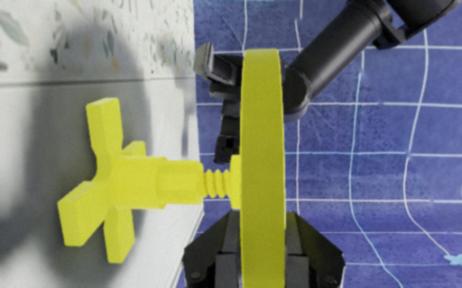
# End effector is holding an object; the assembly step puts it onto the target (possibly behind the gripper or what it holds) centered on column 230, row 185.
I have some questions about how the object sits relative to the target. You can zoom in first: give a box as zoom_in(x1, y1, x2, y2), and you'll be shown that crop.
zoom_in(200, 130, 300, 230)
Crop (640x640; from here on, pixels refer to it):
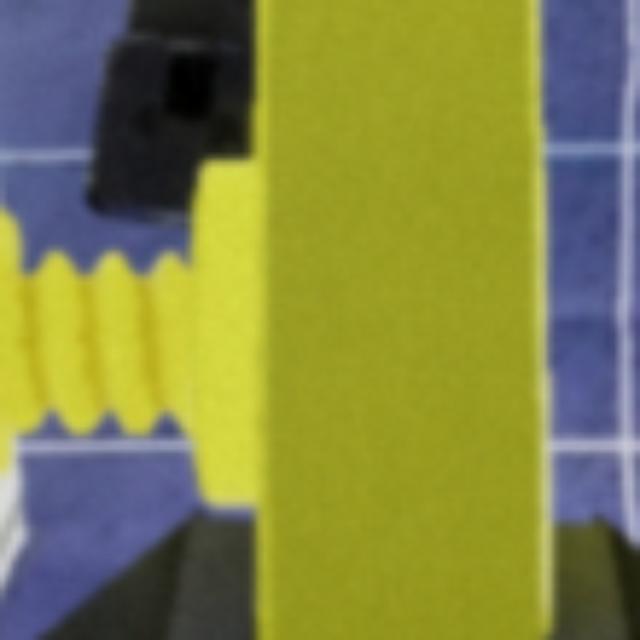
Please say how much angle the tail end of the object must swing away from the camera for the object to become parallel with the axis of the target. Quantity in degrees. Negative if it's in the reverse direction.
2
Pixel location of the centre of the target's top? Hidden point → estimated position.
(193, 354)
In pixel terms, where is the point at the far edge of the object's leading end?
(222, 331)
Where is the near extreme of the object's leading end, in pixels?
(188, 329)
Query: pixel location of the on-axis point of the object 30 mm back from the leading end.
(462, 330)
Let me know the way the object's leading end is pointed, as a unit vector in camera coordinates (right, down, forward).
[-1.00, 0.01, 0.10]
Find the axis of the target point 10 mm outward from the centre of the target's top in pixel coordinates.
(277, 355)
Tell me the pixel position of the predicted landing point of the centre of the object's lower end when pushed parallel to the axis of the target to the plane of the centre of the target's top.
(192, 330)
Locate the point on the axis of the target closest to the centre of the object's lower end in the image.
(207, 354)
